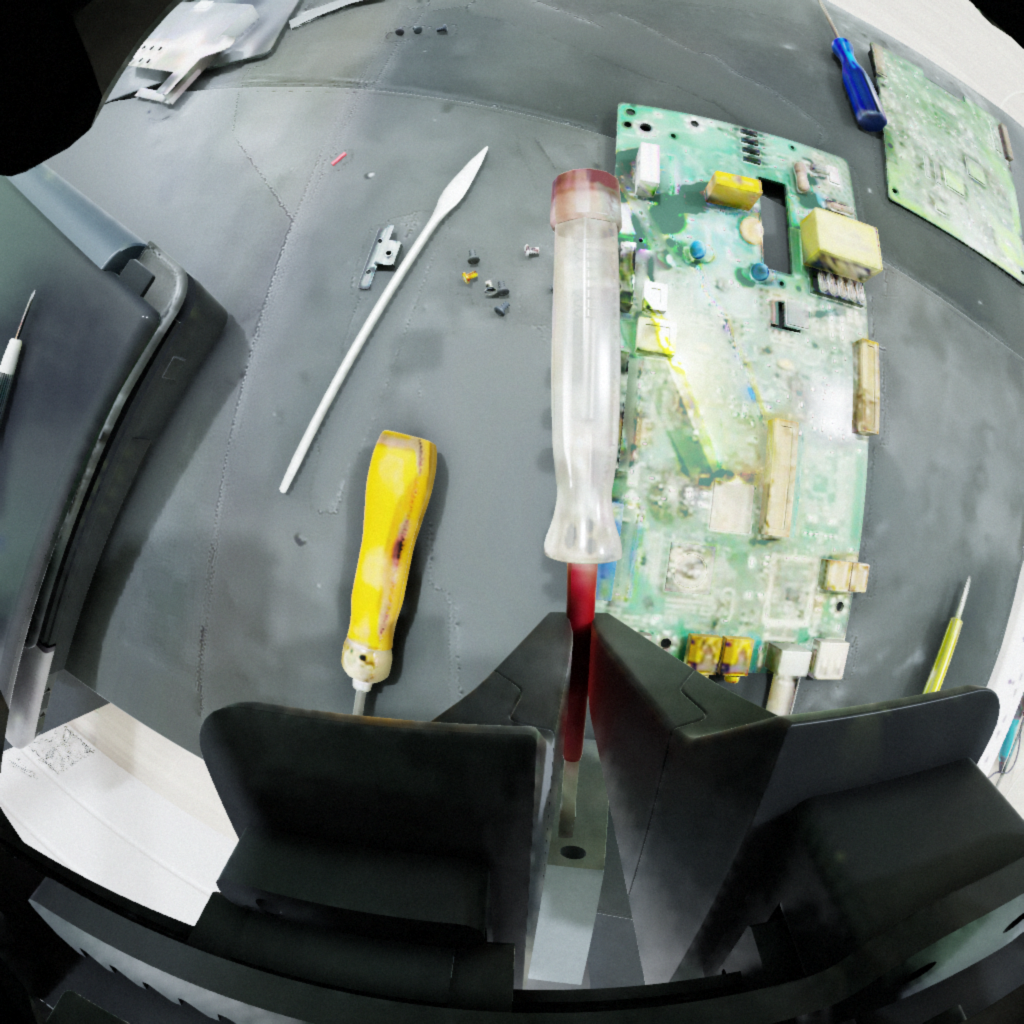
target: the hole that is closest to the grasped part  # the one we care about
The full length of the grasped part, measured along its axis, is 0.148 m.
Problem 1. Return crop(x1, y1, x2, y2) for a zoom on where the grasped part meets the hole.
crop(460, 700, 620, 860)
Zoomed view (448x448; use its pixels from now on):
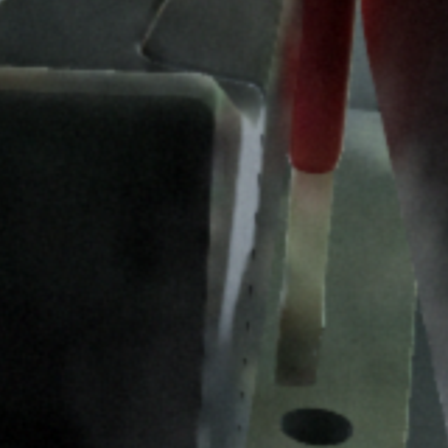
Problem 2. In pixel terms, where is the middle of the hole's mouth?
(316, 426)
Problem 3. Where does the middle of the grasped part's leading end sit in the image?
(294, 385)
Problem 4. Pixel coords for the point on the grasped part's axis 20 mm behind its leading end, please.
(311, 189)
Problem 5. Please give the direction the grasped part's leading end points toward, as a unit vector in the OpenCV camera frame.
[-0.03, 1.00, 0.05]
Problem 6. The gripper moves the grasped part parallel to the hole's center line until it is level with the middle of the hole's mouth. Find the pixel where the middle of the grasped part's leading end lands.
(292, 401)
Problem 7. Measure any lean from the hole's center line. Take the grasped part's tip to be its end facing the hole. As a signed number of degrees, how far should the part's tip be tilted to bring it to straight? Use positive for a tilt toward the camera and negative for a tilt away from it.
+3°
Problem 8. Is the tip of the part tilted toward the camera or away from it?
away
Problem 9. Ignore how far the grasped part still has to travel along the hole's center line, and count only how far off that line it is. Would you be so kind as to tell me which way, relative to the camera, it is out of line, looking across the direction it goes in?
Away from the camera
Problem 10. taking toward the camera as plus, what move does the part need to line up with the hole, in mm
+3.3 mm
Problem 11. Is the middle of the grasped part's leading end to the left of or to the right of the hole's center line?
Left
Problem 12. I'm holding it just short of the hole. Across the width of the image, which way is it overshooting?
To the left.
